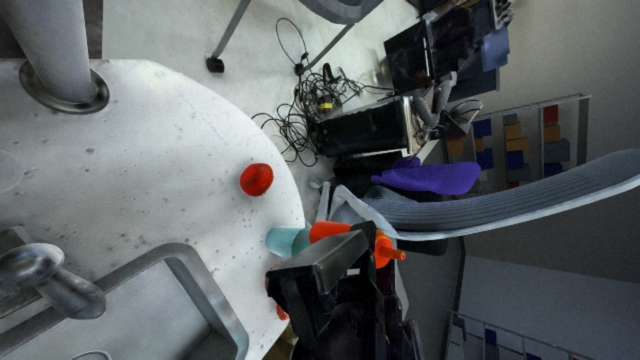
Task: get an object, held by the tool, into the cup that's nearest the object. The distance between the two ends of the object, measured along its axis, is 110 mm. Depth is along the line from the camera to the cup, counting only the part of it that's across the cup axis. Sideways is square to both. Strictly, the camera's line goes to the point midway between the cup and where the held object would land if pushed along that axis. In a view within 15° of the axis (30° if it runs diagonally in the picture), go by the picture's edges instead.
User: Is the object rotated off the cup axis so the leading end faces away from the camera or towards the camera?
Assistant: away
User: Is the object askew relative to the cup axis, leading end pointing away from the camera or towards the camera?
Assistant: away
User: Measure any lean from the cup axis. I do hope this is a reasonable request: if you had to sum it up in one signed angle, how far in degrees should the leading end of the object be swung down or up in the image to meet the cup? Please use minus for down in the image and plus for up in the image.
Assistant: -8°
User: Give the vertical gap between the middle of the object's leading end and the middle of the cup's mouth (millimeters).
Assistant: 24
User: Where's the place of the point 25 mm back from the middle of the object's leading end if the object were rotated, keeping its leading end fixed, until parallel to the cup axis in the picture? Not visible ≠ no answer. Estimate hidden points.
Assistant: x=337, y=237
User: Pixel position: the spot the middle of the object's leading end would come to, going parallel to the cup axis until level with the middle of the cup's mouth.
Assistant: x=307, y=231
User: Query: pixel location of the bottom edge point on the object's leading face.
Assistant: x=317, y=248
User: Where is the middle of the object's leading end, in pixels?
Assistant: x=320, y=234
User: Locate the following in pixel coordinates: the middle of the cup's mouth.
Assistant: x=305, y=246
